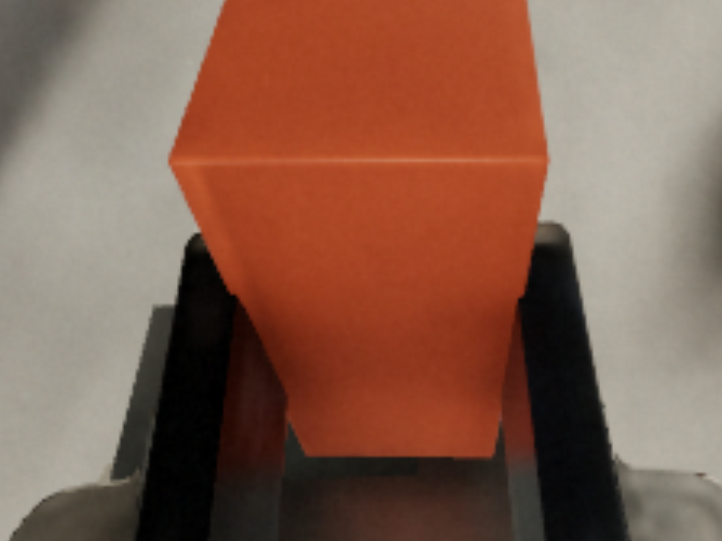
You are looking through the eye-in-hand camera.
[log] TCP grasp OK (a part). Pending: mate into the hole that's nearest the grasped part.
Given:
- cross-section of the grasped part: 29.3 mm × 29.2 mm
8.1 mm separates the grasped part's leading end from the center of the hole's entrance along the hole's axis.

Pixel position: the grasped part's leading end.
x=402, y=374
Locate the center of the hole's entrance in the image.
x=332, y=396
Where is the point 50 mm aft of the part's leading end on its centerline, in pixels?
x=378, y=131
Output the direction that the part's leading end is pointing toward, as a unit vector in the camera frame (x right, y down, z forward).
[0.02, 0.56, 0.83]
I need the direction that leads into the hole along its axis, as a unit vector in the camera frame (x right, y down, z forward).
[0.02, 0.56, 0.83]
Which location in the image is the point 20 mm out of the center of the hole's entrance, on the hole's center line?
x=313, y=335
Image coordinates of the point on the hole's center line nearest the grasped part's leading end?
x=325, y=373
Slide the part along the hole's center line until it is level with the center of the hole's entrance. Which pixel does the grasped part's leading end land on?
x=404, y=396
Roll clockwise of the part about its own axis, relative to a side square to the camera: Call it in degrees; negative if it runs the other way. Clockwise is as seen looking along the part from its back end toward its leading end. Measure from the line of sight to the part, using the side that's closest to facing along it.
7
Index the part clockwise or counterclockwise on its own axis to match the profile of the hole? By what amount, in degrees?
counterclockwise, 3°
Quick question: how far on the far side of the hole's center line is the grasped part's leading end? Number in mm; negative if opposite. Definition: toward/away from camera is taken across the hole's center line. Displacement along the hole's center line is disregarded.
-3.1
